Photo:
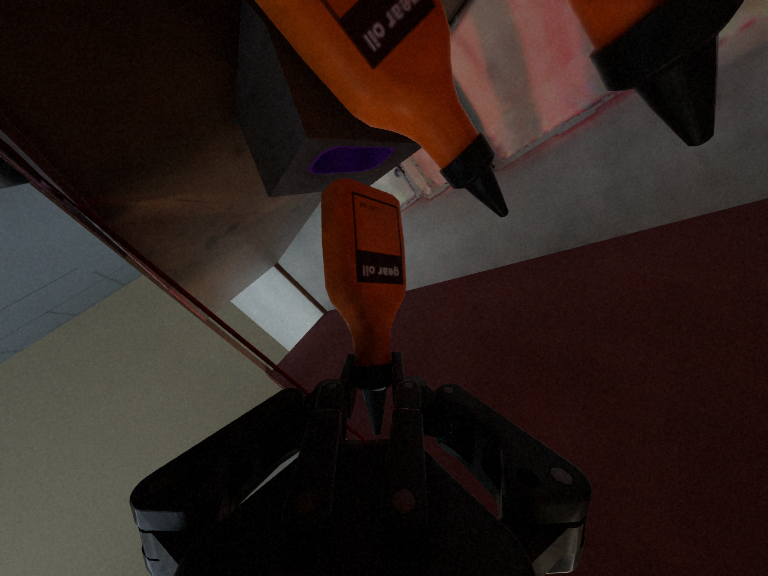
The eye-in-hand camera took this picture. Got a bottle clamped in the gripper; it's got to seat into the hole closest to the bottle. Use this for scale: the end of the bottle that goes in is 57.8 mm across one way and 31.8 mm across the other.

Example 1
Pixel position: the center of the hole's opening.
(353, 160)
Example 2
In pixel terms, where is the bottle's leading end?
(362, 195)
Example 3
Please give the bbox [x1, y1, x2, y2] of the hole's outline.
[311, 147, 391, 173]
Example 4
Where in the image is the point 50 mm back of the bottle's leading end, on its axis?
(366, 263)
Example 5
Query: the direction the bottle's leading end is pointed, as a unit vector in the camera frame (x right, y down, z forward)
[-0.07, -0.99, 0.13]
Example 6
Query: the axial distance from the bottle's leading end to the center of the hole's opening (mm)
23.2 mm
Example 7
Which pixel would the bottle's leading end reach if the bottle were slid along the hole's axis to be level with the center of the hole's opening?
(350, 163)
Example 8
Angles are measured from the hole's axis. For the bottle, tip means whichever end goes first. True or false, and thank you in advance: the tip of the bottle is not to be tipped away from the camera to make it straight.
True
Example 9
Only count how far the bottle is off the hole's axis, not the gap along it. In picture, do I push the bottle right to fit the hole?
Yes
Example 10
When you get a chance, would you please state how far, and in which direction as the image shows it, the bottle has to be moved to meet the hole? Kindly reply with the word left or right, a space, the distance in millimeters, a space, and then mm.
right 2.3 mm
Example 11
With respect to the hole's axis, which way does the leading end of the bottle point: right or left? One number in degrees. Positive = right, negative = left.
14
